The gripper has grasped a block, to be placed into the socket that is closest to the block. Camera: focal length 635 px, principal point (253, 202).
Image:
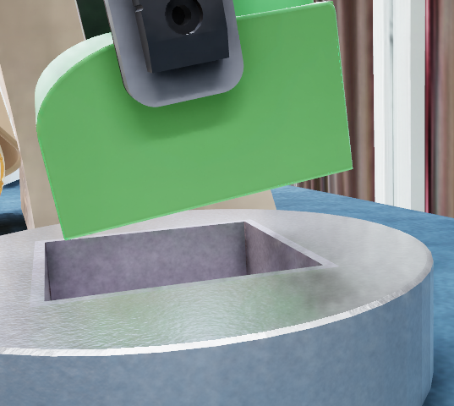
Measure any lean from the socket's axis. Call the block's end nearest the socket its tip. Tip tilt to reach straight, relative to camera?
8° toward the camera.
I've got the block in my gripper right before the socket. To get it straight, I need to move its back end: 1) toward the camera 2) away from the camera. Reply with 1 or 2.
2
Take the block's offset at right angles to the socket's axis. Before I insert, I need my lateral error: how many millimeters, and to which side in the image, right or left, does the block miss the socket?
5.8 mm, right
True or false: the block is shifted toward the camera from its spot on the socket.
True
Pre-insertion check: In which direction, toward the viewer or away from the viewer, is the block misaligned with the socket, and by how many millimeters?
Toward the viewer, 10.3 mm
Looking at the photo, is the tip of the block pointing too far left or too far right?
It's pointing too far right.
